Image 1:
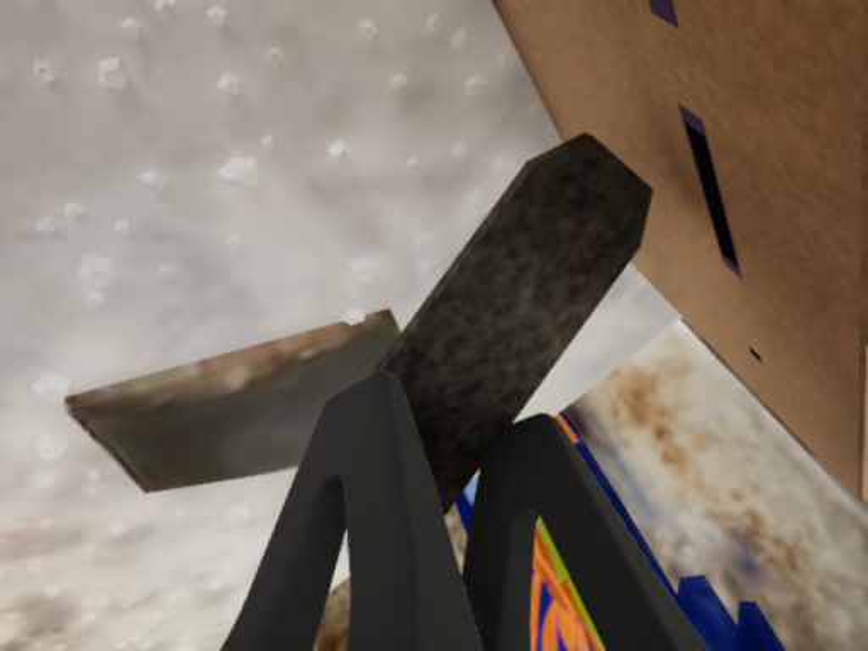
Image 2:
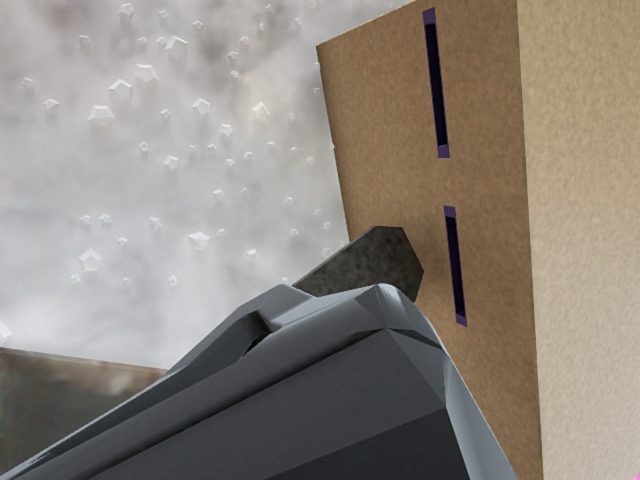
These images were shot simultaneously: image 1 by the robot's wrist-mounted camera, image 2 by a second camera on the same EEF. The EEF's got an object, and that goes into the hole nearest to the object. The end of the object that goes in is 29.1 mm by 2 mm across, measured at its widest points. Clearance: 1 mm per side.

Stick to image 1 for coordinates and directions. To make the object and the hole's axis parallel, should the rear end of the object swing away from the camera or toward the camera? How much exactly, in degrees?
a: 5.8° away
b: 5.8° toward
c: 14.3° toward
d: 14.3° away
b
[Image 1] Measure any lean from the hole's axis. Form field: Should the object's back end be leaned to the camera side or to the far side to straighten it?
The back end should be leaned 5.8° to the camera side.
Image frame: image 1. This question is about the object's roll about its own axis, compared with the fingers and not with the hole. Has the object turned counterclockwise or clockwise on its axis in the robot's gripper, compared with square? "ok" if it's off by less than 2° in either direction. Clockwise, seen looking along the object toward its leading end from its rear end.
ok
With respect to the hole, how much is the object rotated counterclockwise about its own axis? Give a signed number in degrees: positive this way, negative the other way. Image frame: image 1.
8.7
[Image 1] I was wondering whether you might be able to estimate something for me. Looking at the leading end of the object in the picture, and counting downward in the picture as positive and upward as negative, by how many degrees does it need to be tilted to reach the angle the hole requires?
+17.2°
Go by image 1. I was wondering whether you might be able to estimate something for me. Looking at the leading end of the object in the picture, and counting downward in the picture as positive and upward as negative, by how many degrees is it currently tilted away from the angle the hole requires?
-17.2°
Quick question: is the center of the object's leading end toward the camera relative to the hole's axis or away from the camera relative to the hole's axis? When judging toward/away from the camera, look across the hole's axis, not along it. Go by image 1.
away
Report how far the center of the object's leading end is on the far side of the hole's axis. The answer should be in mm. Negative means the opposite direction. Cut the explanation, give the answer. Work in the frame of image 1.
3.9
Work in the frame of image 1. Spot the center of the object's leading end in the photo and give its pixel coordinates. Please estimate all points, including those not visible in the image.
(620, 161)
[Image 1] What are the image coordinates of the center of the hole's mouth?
(714, 203)
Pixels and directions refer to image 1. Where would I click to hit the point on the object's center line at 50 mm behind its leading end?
(432, 421)
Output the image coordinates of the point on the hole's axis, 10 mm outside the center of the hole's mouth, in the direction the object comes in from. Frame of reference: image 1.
(655, 247)
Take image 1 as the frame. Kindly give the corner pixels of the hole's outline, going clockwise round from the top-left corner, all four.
(684, 121), (704, 136), (738, 268), (721, 253)
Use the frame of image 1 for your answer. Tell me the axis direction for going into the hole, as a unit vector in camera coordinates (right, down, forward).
[0.79, -0.60, -0.14]
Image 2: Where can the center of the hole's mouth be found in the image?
(455, 267)
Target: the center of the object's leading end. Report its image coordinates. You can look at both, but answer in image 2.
(411, 249)
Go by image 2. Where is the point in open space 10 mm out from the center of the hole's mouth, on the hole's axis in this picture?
(428, 278)
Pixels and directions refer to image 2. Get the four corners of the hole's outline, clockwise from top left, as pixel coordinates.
(445, 216), (455, 217), (465, 317), (456, 313)
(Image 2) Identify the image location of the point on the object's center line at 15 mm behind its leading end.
(379, 277)
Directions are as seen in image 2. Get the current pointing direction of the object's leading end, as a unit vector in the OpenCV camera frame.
[0.72, -0.54, 0.44]
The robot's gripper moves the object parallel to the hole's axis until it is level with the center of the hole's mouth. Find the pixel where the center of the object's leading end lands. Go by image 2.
(426, 244)
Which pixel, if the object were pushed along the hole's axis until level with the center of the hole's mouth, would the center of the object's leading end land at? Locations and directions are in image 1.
(653, 137)
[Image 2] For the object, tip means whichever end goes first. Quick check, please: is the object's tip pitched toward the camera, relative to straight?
No
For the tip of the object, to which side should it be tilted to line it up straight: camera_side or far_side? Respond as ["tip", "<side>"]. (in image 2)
["tip", "camera_side"]
